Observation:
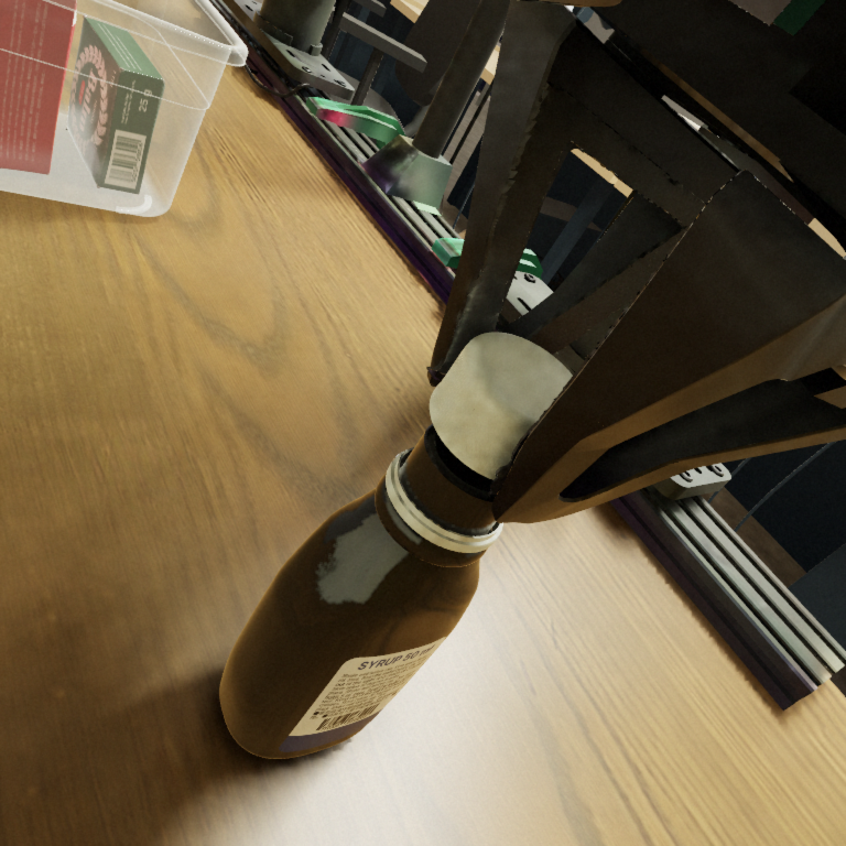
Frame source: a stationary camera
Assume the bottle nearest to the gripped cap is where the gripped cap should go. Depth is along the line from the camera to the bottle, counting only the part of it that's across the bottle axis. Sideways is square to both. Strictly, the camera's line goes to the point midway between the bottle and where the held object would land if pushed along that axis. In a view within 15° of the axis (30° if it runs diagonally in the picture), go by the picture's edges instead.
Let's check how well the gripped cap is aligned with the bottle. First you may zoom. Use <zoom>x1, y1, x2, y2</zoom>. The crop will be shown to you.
<zoom>360, 340, 600, 580</zoom>
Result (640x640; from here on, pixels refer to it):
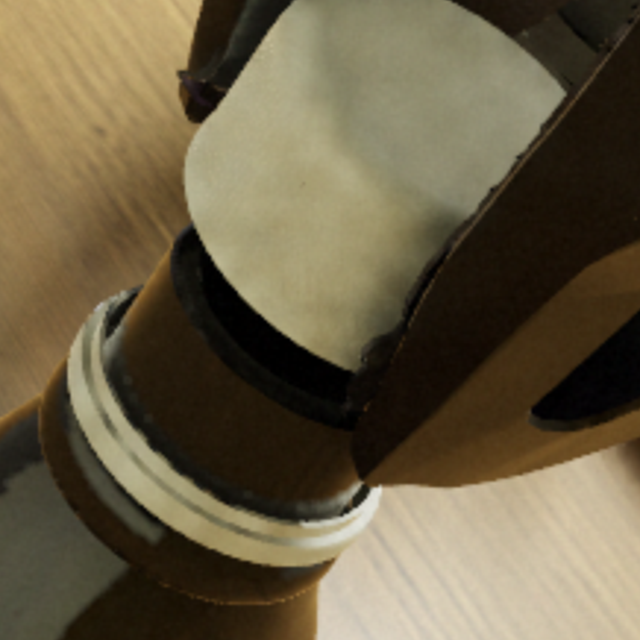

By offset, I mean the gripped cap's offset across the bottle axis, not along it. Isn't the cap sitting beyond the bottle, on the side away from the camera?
Yes

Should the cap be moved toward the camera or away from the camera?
toward the camera

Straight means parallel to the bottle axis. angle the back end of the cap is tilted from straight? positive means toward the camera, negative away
+7.1°

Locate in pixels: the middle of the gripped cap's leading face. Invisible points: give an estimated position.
[348, 238]

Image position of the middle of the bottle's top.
[306, 313]

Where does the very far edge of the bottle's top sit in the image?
[350, 253]

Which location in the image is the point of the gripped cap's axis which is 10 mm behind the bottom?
[412, 155]

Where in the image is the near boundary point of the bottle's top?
[255, 382]

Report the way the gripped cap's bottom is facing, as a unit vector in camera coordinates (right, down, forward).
[-0.43, 0.65, 0.63]

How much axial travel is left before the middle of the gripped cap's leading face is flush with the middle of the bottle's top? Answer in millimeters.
6.4 mm

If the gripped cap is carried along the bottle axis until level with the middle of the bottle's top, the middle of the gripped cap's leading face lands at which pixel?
[307, 293]

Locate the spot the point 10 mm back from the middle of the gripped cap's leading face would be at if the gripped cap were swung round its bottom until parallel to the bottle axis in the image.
[415, 147]

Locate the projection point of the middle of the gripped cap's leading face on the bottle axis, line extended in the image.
[347, 258]

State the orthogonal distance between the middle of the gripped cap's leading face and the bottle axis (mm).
2.8
